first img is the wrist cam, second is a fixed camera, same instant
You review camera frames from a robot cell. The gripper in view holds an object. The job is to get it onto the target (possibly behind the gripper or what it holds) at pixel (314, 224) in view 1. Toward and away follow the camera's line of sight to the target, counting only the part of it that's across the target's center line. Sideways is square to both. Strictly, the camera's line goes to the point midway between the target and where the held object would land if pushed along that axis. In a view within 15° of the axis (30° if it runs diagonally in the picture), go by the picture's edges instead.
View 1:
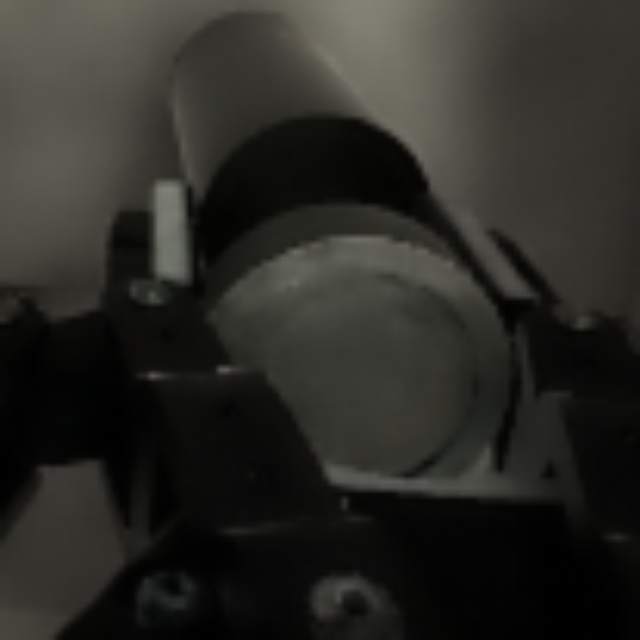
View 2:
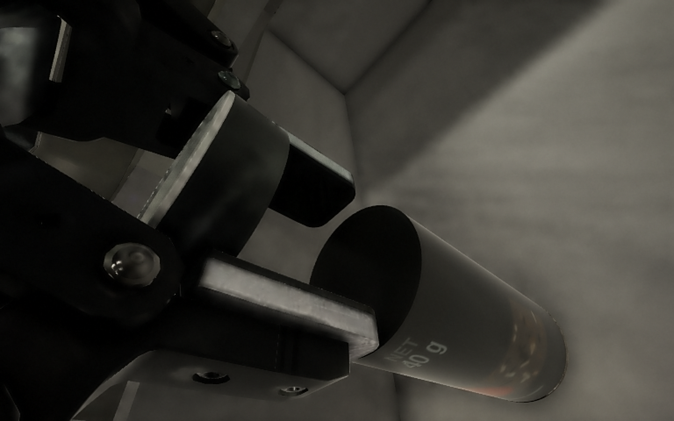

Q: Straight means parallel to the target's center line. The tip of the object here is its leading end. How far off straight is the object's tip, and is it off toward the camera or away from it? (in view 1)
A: 3°, away from the camera

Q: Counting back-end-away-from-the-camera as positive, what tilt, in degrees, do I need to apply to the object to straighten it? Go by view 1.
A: 3 degrees

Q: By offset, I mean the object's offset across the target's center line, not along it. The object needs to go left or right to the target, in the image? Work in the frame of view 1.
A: Right

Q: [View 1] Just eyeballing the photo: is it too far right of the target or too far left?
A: It's too far left.

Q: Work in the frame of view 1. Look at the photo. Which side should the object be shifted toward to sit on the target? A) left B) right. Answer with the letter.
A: B
